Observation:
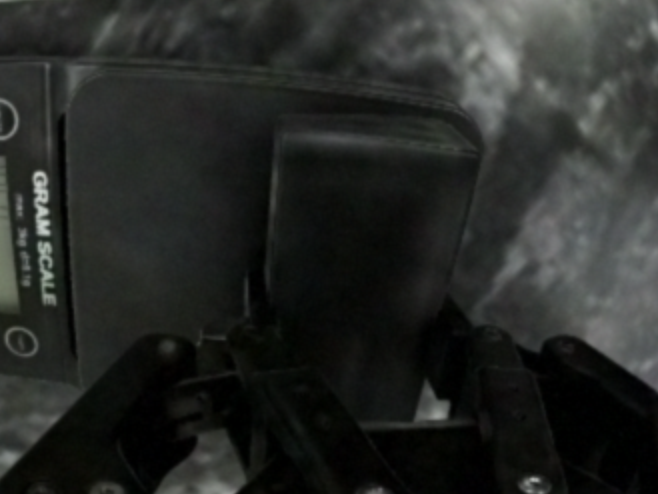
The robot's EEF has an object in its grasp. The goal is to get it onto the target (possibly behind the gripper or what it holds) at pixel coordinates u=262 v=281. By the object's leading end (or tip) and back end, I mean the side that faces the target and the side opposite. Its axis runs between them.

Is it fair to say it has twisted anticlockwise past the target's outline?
Yes
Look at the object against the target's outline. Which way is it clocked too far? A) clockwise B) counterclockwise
B
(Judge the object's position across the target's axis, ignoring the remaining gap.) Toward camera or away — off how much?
8 mm away from the camera.
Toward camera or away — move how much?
8 mm toward the camera.
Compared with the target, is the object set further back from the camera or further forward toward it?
Further back
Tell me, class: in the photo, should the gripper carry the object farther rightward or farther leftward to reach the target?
It should carry it farther leftward.
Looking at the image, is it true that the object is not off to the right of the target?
No
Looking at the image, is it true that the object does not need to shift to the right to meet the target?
Yes
